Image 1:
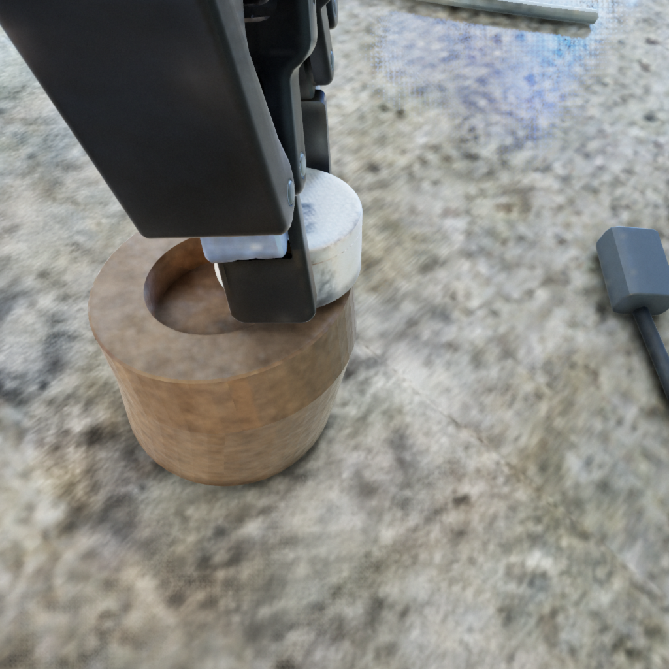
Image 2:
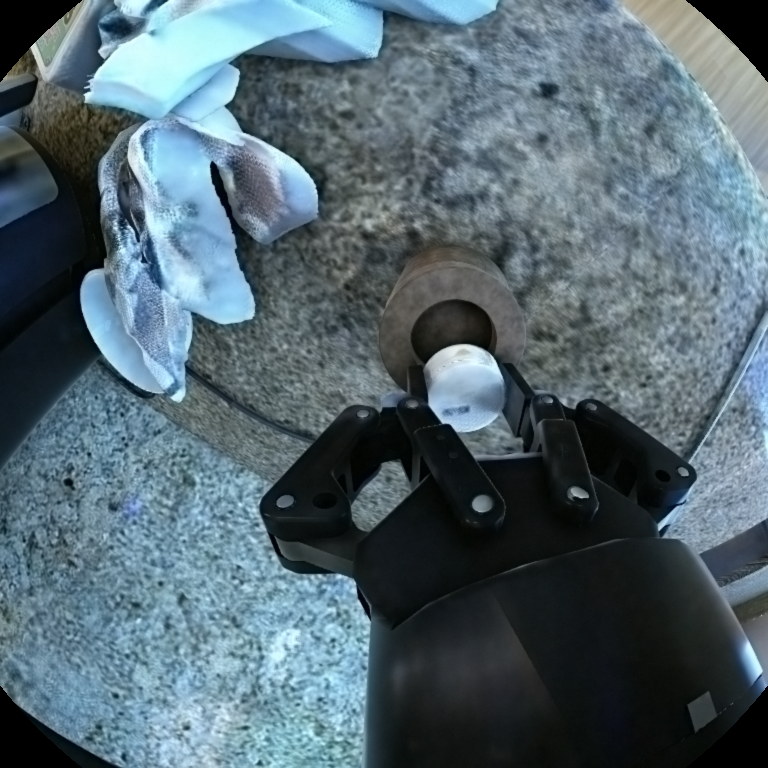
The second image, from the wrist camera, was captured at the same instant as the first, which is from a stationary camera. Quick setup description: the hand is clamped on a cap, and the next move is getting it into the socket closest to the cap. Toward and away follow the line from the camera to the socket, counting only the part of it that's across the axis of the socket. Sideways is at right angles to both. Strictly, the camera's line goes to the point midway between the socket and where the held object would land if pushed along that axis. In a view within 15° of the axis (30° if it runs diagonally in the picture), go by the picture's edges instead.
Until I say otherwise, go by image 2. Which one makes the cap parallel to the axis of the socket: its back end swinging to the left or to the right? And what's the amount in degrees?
0 degrees

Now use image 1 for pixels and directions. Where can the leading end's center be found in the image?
[288, 261]

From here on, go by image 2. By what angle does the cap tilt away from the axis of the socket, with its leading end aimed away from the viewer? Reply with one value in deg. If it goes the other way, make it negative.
-6

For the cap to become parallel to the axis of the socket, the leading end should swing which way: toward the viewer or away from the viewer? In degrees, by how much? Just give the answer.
6 degrees away

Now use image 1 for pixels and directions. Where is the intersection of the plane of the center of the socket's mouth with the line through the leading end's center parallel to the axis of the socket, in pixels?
[289, 268]

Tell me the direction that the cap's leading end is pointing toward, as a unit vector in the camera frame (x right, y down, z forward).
[-0.03, 0.69, 0.72]

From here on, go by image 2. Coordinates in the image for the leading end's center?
[460, 379]

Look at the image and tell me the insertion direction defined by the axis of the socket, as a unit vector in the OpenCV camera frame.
[0.08, -0.46, 0.88]

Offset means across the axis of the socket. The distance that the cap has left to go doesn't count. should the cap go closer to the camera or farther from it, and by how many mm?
closer to the camera, 19.5 mm

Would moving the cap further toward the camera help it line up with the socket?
Yes

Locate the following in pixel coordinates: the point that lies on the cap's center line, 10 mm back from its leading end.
[463, 390]

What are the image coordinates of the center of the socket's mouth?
[454, 342]

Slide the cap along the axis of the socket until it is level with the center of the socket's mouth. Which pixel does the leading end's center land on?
[459, 377]

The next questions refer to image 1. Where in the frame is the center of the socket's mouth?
[220, 277]

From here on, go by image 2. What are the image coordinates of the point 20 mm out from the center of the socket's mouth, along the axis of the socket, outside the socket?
[459, 358]
